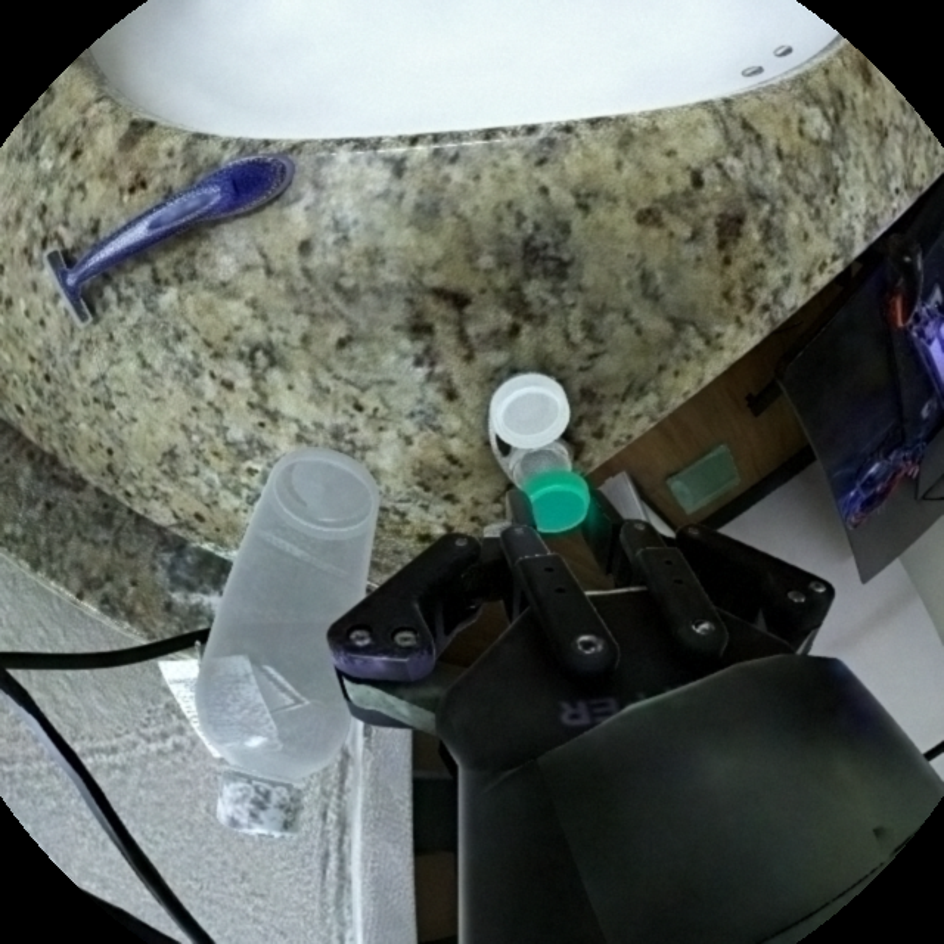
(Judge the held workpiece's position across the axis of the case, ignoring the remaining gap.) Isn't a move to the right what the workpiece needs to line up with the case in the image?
No

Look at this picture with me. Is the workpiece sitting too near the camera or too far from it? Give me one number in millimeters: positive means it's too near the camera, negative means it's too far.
-5 mm
